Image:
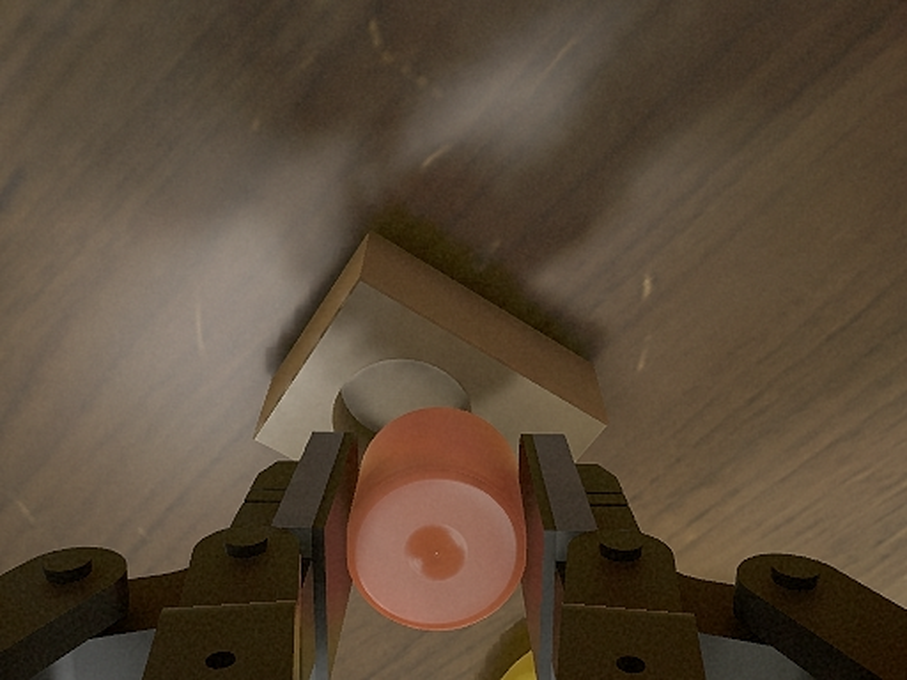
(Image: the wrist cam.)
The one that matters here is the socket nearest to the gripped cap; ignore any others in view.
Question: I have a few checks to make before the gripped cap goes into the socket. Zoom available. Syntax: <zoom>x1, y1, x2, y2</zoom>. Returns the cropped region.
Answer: <zoom>90, 150, 620, 680</zoom>
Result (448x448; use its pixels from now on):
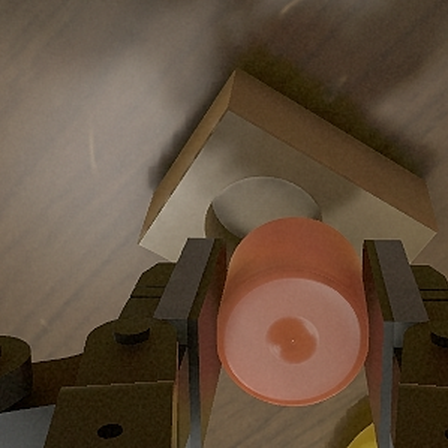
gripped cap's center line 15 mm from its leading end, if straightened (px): [294, 328]
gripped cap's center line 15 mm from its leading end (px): [293, 314]
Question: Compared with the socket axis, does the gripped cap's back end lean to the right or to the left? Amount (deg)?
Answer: 1.1° left
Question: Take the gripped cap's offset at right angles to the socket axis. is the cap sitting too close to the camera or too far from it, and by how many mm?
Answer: too close to the camera, 6.9 mm
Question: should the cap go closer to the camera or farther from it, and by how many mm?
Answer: farther from the camera, 6.9 mm
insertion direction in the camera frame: [0.00, -0.45, 0.89]
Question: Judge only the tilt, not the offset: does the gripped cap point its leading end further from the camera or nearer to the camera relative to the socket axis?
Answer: further
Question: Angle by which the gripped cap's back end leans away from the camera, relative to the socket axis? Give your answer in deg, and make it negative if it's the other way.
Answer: -11.3
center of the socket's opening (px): [264, 229]
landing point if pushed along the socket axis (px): [297, 205]
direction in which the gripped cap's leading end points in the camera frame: [0.01, -0.27, 0.96]
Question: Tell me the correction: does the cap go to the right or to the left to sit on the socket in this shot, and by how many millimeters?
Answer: To the left, 7.5 millimeters
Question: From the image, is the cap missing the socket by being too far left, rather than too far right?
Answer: No
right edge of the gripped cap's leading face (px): [363, 285]
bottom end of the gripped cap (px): [295, 280]
